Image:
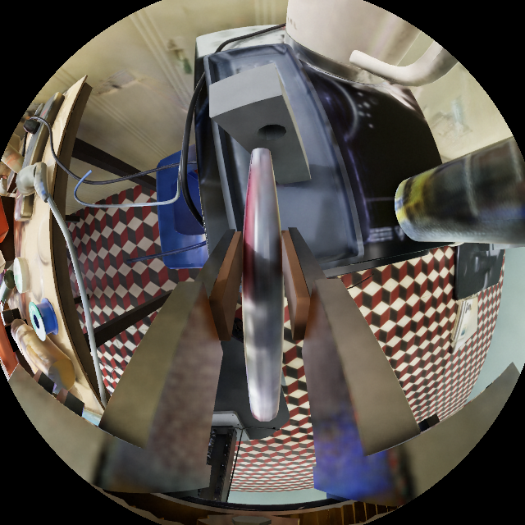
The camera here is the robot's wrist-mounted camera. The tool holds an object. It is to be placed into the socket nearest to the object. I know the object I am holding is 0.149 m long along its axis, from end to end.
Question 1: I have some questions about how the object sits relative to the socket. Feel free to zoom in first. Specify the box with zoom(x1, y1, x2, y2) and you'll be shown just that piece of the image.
zoom(200, 80, 350, 230)
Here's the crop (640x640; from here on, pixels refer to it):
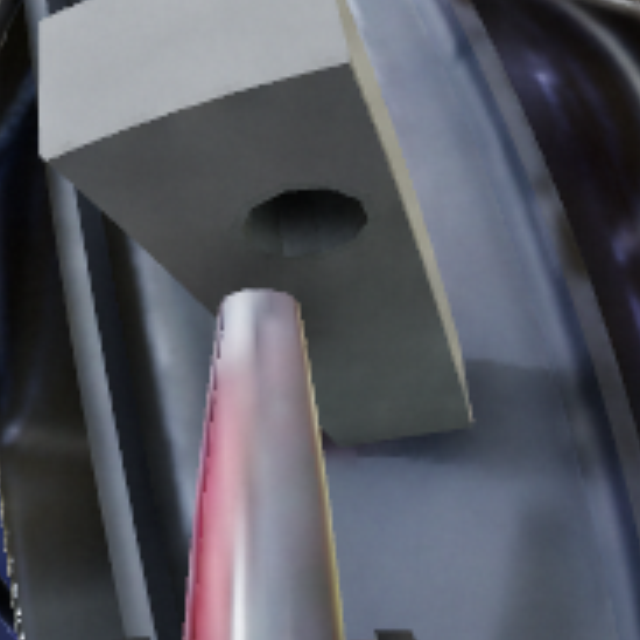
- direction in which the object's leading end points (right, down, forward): [-0.01, -0.98, -0.19]
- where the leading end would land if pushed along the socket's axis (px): (254, 264)
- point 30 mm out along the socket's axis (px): (347, 518)
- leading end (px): (259, 304)
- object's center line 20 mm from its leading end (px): (262, 494)
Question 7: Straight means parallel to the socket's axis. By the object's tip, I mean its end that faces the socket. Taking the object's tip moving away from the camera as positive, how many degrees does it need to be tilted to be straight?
5°
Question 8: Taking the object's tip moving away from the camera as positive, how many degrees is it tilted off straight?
-5°
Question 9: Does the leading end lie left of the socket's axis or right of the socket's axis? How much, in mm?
5 mm left
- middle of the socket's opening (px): (304, 224)
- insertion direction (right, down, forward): [-0.11, -0.99, -0.09]
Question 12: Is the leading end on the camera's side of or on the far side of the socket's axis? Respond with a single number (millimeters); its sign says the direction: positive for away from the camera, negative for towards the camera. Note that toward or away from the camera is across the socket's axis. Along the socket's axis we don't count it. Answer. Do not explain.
7
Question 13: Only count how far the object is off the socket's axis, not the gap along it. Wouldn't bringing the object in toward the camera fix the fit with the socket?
Yes
